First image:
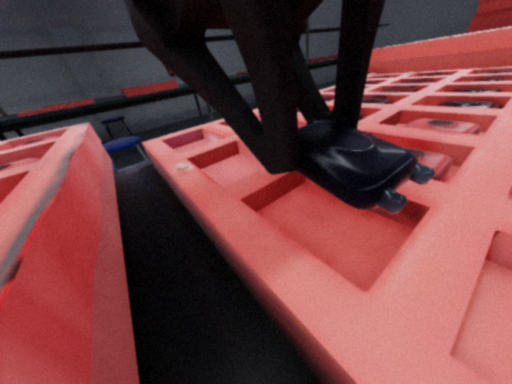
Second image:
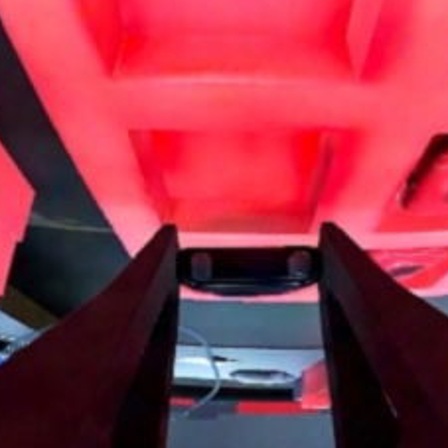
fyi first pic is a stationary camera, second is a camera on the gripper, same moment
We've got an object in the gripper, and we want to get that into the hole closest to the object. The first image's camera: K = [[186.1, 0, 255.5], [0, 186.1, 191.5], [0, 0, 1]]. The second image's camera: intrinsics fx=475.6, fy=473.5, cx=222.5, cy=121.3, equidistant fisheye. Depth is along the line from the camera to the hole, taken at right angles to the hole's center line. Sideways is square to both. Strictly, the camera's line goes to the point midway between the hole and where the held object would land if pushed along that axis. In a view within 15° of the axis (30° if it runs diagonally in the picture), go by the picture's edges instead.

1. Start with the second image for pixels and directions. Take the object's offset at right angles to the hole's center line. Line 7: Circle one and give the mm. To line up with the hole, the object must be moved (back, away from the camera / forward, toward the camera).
Forward, toward the camera, 2.2 mm
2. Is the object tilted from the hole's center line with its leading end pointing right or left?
left
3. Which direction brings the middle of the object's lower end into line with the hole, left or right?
left
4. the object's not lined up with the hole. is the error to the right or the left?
to the right
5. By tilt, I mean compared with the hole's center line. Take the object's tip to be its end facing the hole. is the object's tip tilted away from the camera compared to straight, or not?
no
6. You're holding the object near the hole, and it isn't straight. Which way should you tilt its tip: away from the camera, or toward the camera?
away
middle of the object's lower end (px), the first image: [337, 164]
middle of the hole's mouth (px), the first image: [323, 203]
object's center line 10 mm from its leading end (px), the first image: [347, 140]
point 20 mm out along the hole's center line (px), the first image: [326, 161]
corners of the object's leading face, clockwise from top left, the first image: [268, 154], [321, 133], [414, 175], [365, 220]
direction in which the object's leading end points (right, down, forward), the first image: [-0.03, 0.73, 0.68]
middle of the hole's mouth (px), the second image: [234, 192]
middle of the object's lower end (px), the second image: [247, 256]
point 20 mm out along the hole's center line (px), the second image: [232, 261]
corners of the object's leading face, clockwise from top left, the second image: [171, 245], [328, 243], [303, 261], [189, 263]
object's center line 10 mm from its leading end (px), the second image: [248, 293]
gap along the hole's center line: 17.7 mm
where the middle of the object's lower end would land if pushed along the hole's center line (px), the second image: [249, 195]
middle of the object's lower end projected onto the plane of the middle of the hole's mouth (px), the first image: [333, 201]
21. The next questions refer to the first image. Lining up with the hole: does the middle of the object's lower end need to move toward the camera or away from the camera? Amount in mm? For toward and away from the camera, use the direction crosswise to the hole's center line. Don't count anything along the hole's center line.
2.3 mm toward
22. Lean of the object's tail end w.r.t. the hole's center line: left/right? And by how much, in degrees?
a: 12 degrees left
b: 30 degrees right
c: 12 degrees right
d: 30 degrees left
c
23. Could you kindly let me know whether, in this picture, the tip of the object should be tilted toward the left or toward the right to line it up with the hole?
The tip should be tilted toward the right.
